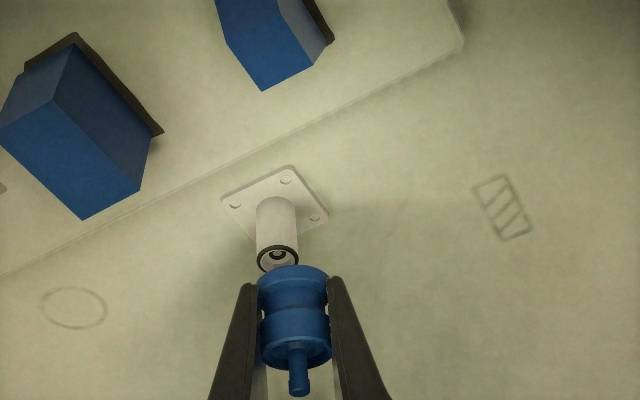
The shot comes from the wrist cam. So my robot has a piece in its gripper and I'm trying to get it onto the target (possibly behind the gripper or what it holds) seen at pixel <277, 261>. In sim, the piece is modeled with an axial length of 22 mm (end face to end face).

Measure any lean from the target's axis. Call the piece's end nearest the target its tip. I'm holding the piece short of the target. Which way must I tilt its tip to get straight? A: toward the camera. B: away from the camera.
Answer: B
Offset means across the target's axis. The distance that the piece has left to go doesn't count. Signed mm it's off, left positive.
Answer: -2.8 mm
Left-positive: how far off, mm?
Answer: -2.8 mm
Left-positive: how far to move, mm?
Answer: 2.8 mm
